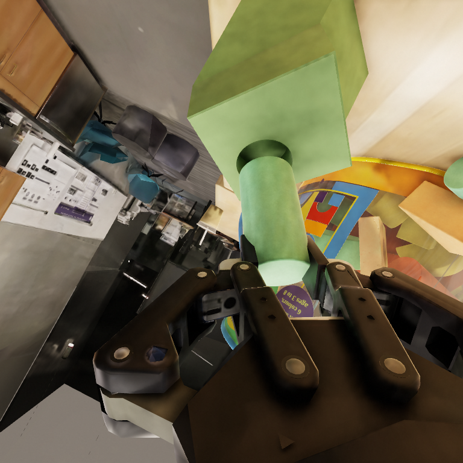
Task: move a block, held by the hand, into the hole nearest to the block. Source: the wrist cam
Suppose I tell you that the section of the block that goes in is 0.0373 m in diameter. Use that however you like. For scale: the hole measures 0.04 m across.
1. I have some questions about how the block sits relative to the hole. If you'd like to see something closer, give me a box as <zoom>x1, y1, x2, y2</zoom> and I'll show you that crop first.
<zoom>150, 50, 380, 280</zoom>
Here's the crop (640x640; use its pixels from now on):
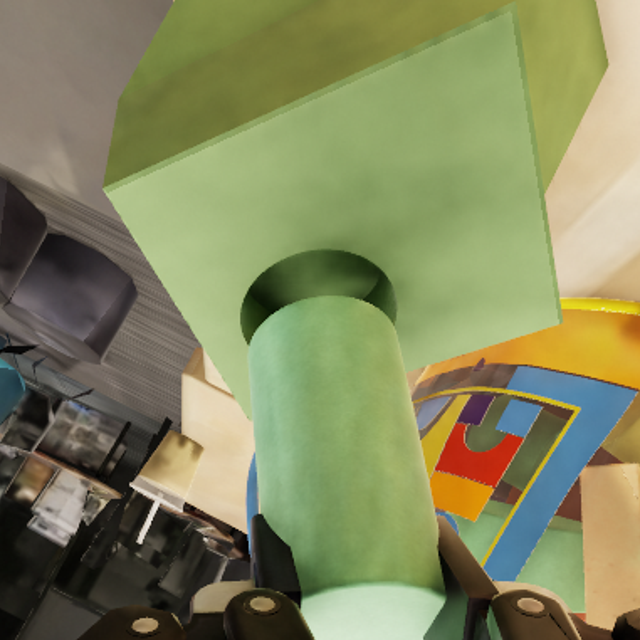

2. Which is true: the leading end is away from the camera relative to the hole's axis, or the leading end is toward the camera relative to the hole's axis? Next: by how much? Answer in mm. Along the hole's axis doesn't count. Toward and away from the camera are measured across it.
away, 0.7 mm

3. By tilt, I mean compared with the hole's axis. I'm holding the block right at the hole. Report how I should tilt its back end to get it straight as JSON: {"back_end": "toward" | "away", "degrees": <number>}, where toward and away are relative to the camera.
{"back_end": "toward", "degrees": 6}

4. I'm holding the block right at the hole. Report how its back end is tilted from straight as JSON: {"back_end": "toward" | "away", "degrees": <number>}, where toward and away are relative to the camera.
{"back_end": "away", "degrees": 6}

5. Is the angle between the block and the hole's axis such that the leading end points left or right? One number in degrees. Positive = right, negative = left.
-1
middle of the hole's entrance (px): (318, 317)
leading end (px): (321, 350)
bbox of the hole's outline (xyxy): [240, 249, 397, 375]
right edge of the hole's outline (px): (397, 306)
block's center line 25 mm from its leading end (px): (332, 430)
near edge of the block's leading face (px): (315, 294)
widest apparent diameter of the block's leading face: 151 px
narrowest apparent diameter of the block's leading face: 104 px
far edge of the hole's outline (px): (324, 374)
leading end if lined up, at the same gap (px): (321, 348)
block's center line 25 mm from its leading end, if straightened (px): (329, 424)
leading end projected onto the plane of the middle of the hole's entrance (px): (318, 319)
